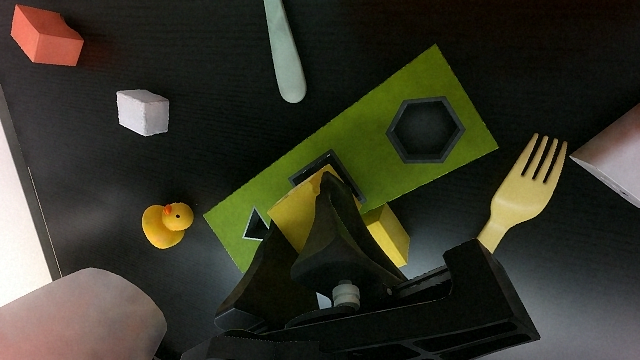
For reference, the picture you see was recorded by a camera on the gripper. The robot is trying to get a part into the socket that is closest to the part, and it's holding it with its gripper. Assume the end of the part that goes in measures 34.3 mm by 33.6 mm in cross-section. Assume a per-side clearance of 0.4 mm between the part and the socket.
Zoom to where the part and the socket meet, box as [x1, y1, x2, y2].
[280, 140, 410, 270]
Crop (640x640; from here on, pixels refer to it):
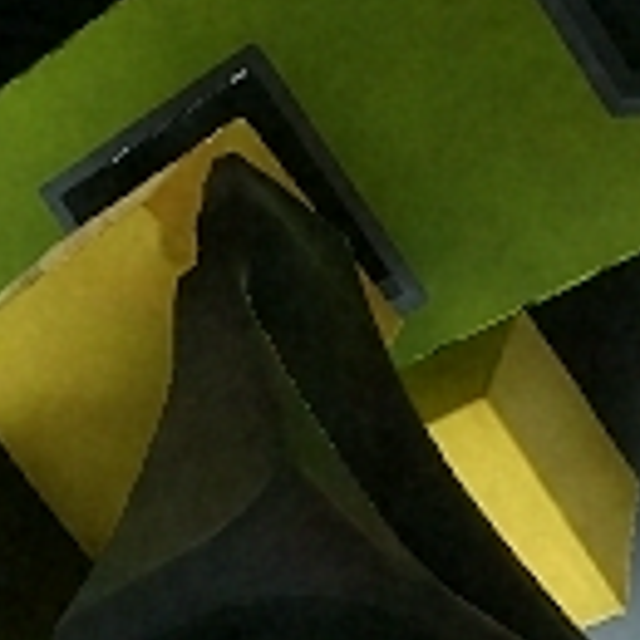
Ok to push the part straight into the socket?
Not yet. Swing the part's back end 4 degrees left, pivoting on its leading end. Twist it 2 degrees clockwise, as seen from its back end. Move the part 1.1 mm left and 4.3 mm toward the top of the picture. Then push it straight in.
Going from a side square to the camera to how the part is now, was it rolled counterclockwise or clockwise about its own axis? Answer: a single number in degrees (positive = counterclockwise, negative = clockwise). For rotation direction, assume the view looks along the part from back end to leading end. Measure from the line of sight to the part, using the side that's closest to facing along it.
-18
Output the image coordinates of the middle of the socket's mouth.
[223, 243]
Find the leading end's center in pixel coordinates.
[223, 282]
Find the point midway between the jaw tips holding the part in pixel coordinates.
[175, 283]
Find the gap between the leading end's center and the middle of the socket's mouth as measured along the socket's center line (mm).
3.1 mm
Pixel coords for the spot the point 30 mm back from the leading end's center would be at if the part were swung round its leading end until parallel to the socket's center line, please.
[126, 376]
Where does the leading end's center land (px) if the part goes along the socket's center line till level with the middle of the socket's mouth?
[231, 274]
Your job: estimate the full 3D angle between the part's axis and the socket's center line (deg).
4 degrees
